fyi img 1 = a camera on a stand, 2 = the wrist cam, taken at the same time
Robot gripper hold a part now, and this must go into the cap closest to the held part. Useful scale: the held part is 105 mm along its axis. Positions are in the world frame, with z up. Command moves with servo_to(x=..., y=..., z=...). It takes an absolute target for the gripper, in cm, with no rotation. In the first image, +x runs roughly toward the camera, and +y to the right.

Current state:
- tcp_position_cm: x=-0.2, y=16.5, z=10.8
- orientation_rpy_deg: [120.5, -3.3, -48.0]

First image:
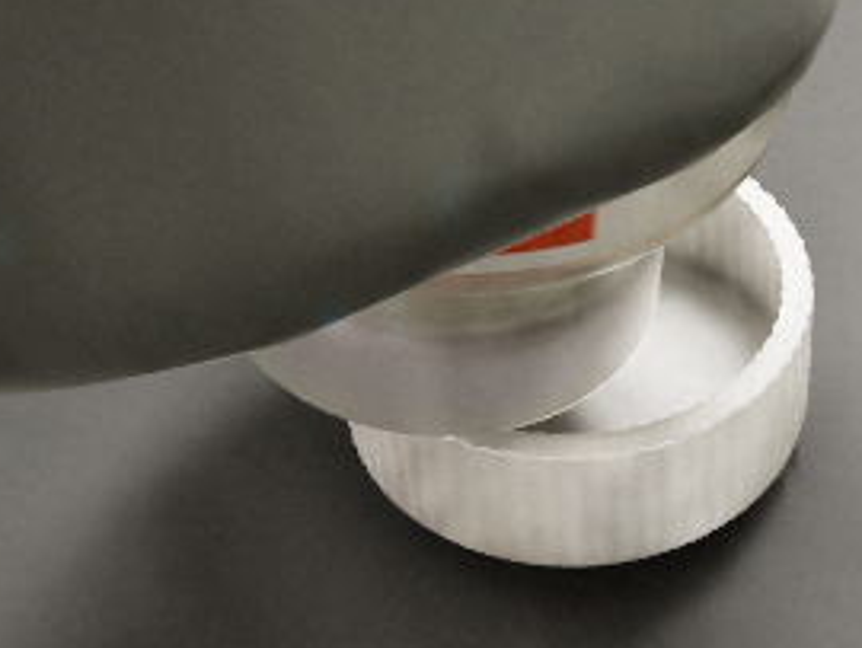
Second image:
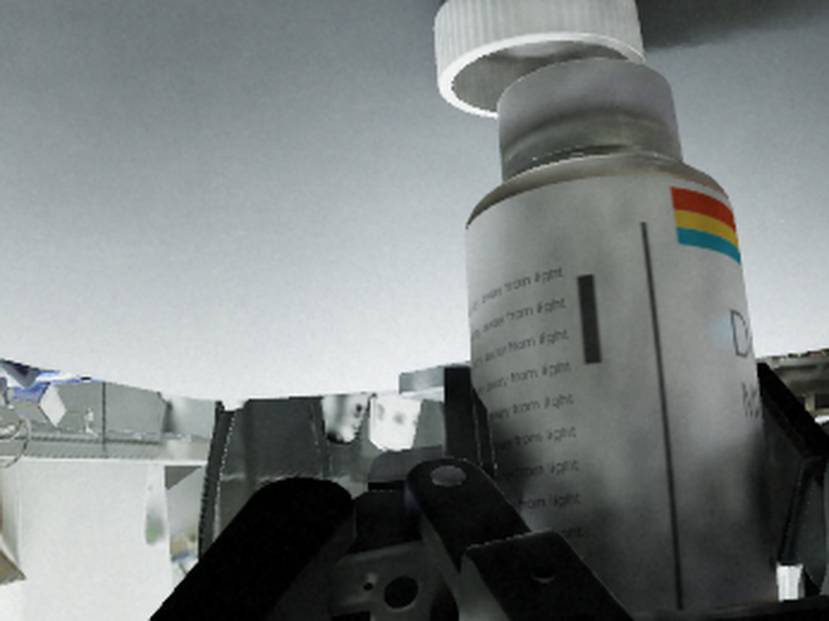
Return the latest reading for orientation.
[120.5, -3.3, -48.0]
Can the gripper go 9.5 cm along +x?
servo_to(x=9.3, y=16.5, z=10.8)
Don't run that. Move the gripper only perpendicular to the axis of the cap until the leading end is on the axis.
servo_to(x=-0.4, y=17.5, z=10.8)
